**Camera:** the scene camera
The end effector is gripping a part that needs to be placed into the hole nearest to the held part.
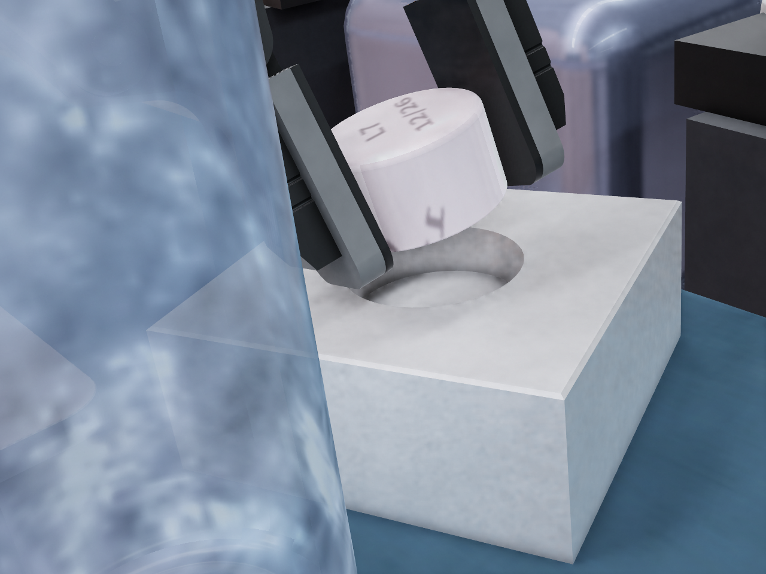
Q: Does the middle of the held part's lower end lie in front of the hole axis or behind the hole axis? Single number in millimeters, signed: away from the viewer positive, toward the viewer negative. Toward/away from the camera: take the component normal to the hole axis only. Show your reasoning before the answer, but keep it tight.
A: Lower end at (423, 207), hole at (433, 263)
Gap along the axis ≈ 13.6 mm
Pushed straight in, it lands at (430, 273)
Its miss has a component of 9.2 px toward the viewer
Scale that way ≈ 2.26 px/mm
Offset = 9.2 / 2.26 = 4.1 mm
Answer: -4.1

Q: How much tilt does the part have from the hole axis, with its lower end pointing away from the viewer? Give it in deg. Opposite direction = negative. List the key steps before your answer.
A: Lower end at (423, 207)
10 mm back along its center line: (406, 159)
If it were straight, that would be at (417, 157)
The difference has a component of 0.5 px toward the viewer
At about 1.87 px/mm, that's 0.5 / 1.87 = 0.3 mm
Its tail end leans asin(0.3 / 10) = 2° that way, so its lower end points away from the viewer
Answer: 2

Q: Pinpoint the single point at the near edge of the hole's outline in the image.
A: (438, 306)

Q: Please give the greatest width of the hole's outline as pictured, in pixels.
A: 181 px

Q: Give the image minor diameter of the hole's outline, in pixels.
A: 79 px

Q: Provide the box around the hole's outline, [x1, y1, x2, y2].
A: [343, 226, 523, 307]

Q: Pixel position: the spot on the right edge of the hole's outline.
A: (523, 253)

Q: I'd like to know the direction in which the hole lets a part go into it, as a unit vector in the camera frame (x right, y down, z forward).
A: [0.13, 0.89, 0.45]

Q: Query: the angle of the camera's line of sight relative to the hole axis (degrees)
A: 64 deg

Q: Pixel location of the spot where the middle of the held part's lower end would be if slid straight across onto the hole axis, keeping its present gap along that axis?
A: (425, 199)

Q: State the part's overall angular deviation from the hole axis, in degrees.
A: 11 deg
